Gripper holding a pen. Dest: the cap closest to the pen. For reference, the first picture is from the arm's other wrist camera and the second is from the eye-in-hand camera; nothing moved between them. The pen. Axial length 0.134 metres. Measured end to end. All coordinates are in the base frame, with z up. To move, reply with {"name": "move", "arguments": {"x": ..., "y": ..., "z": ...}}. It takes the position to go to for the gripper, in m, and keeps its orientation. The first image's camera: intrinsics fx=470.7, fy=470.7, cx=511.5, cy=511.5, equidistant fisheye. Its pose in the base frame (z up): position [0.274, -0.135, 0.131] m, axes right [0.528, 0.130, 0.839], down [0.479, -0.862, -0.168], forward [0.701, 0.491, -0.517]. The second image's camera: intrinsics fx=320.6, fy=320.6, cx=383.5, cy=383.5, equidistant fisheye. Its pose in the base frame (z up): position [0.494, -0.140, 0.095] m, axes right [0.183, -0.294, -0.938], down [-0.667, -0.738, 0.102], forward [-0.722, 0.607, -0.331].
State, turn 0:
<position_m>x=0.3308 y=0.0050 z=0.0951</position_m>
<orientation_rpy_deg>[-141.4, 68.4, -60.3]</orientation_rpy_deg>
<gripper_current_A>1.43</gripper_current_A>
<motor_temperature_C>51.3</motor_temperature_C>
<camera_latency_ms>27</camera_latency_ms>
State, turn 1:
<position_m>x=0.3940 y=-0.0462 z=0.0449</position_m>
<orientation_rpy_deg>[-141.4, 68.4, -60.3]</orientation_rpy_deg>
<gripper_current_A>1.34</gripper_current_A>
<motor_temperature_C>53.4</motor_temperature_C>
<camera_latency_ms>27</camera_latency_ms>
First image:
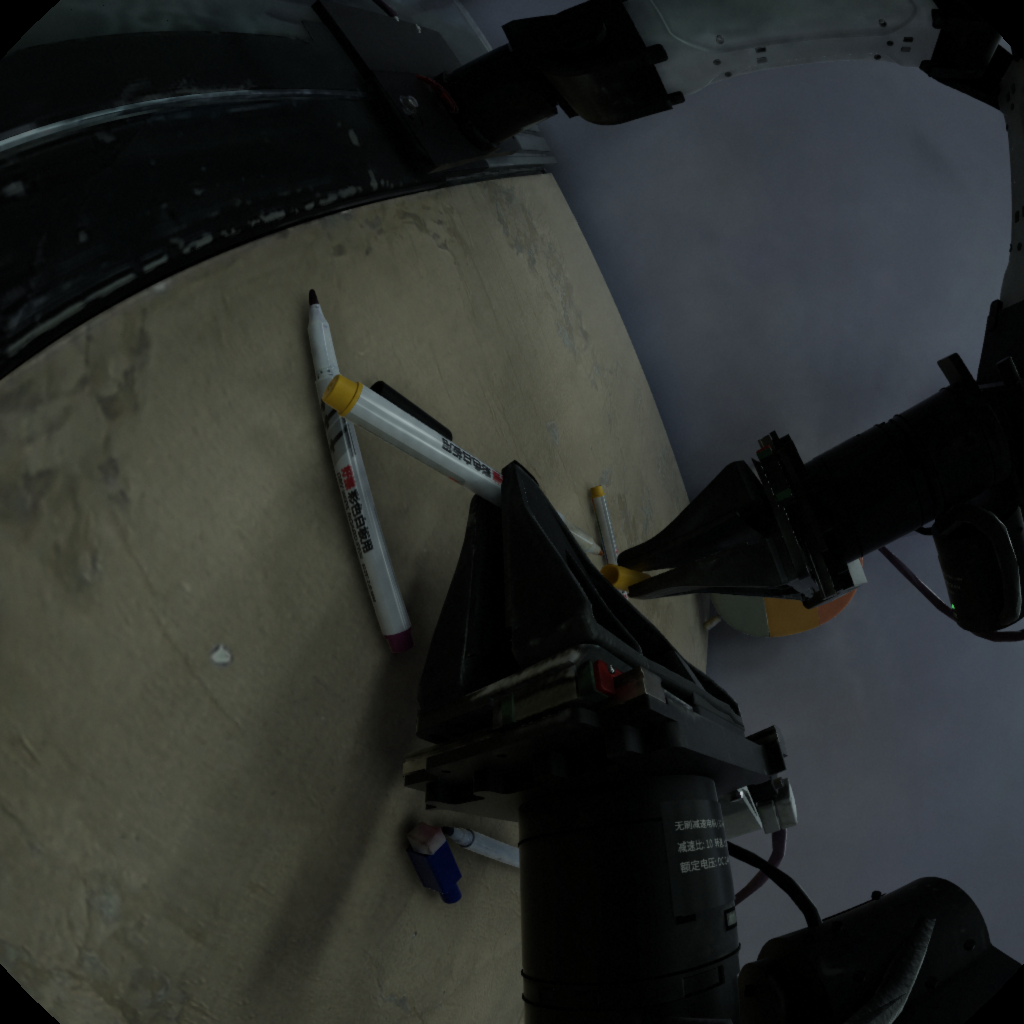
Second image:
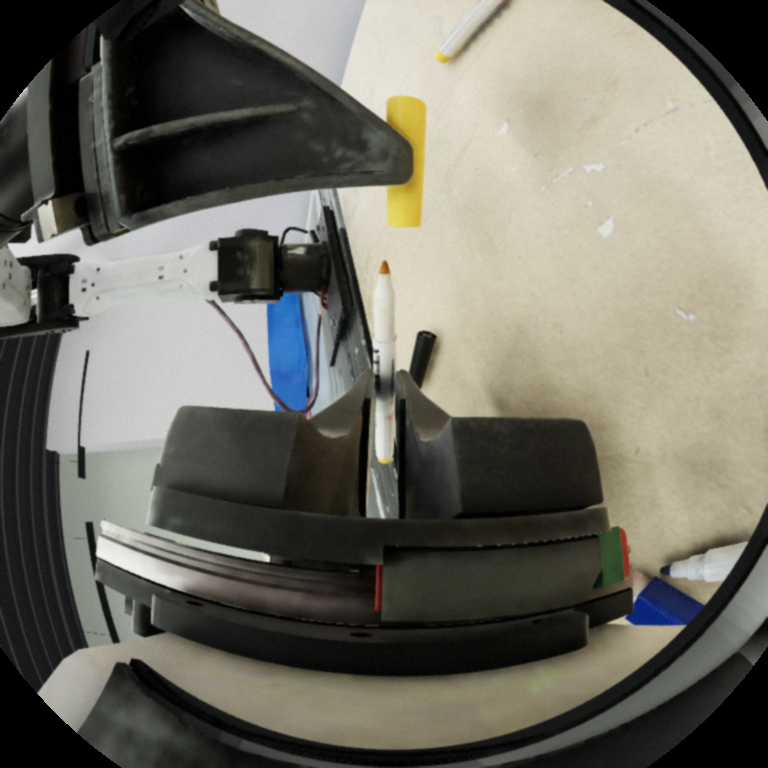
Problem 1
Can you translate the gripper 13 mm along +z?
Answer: {"name": "move", "arguments": {"x": 0.3940, "y": -0.0462, "z": 0.0579}}

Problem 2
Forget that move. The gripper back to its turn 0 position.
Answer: {"name": "move", "arguments": {"x": 0.3308, "y": 0.0050, "z": 0.0951}}
